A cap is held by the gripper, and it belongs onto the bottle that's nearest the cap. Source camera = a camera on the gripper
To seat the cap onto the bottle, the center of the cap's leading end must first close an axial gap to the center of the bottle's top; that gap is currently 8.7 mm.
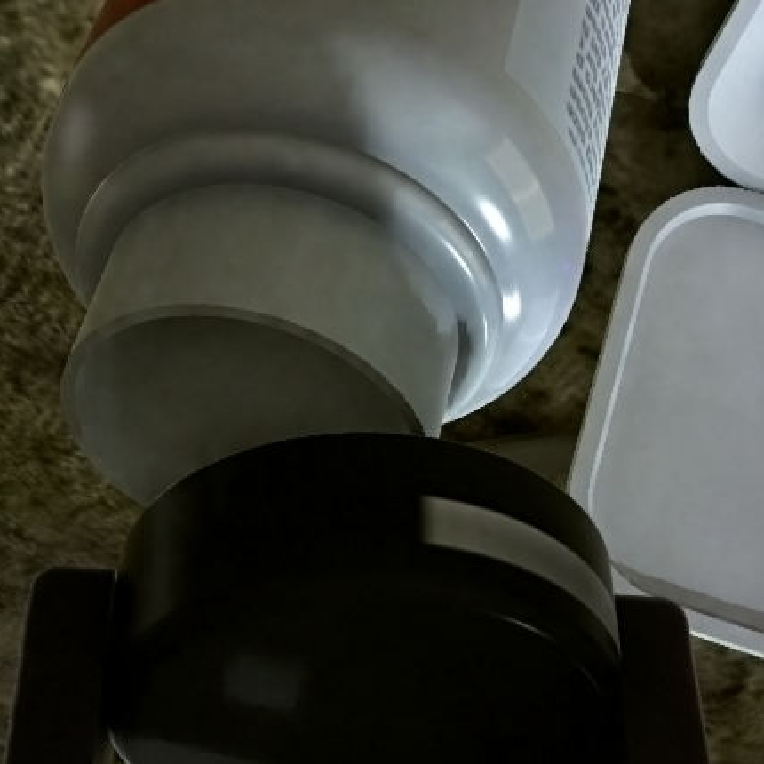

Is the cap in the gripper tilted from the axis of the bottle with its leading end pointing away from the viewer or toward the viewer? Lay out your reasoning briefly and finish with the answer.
If it were straight, the cap would be seen about 57° from end-on
It's seen about 55° from end-on
Its rear end leans 57 - 55 = 2° toward the viewer, so its leading end points away from the viewer
Final answer: away
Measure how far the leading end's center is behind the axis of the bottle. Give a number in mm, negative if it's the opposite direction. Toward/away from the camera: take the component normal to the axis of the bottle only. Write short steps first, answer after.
Leading end at (364, 583), bottle at (243, 437)
Gap along the axis ≈ 8.7 mm
Pushed straight on, it lands at (384, 499)
Its miss has a component of 22.3 px away from the viewer
Scale that way ≈ 7.1 px/mm
Offset = 22.3 / 7.1 = 3.1 mm
Final answer: +3.1
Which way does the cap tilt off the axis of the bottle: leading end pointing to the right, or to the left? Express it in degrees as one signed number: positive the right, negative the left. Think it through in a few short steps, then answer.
Leading end at (364, 583)
10 mm back along its center line: (364, 689)
If it were straight, that would be at (338, 687)
The difference has a component of 24.6 px to the right
At about 12.8 px/mm, that's 24.6 / 12.8 = 1.9 mm
Its rear end leans asin(1.9 / 10) = 11° that way, so its leading end points to the left
Final answer: -11
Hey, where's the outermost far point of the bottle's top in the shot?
(221, 540)
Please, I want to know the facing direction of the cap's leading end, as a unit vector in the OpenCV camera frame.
[0.00, -0.78, 0.63]
